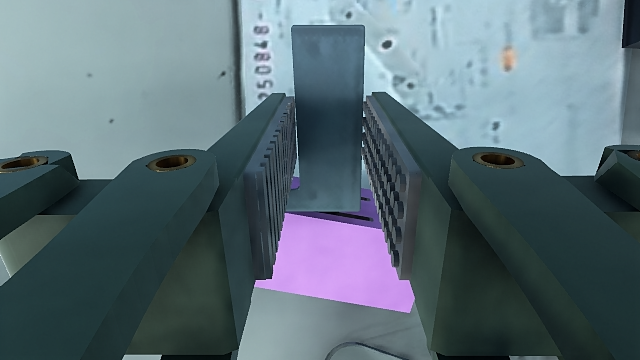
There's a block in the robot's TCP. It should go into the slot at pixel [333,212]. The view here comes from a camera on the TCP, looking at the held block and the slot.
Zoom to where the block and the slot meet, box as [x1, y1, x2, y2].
[190, 0, 520, 330]
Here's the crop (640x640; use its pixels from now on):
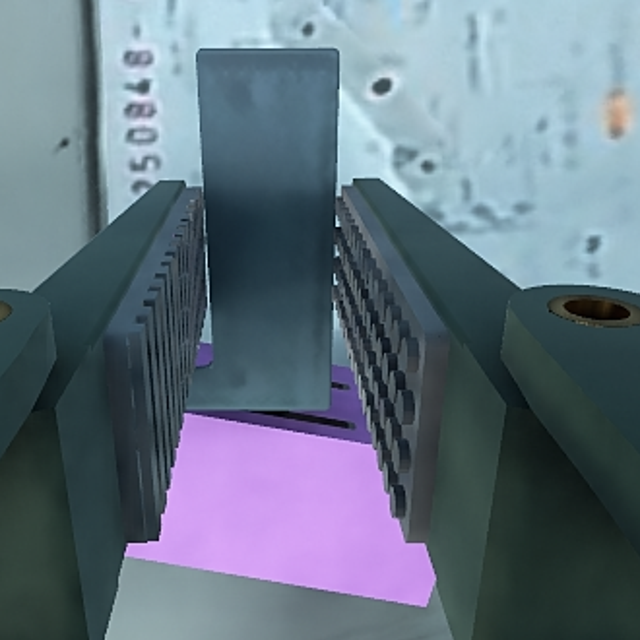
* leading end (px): (256, 410)
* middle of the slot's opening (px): (277, 413)
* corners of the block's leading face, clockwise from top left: (184, 405), (327, 408), (328, 414), (183, 411)
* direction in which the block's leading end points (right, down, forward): [-0.02, 0.92, 0.40]
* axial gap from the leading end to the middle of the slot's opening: 4.1 mm
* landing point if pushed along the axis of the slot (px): (253, 427)
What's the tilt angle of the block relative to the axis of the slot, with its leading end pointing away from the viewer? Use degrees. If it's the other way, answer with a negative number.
-0.1
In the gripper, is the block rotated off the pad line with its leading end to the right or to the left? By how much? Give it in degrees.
2.0 degrees left
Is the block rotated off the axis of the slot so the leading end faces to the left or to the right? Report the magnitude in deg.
8.0 degrees right
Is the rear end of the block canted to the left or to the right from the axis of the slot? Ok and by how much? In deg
8.0 degrees left
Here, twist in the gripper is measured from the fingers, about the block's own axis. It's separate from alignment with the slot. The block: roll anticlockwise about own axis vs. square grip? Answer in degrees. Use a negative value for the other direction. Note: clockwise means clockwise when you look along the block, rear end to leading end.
0.4
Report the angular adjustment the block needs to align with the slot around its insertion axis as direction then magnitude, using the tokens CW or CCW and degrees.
CW 3.1
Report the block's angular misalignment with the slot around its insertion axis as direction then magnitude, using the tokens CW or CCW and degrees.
CCW 3.1
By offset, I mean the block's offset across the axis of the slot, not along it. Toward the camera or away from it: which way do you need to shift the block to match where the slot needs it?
Away
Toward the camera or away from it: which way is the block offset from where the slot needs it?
Toward
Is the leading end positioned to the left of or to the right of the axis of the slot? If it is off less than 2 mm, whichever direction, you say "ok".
left
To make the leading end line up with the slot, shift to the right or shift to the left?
right
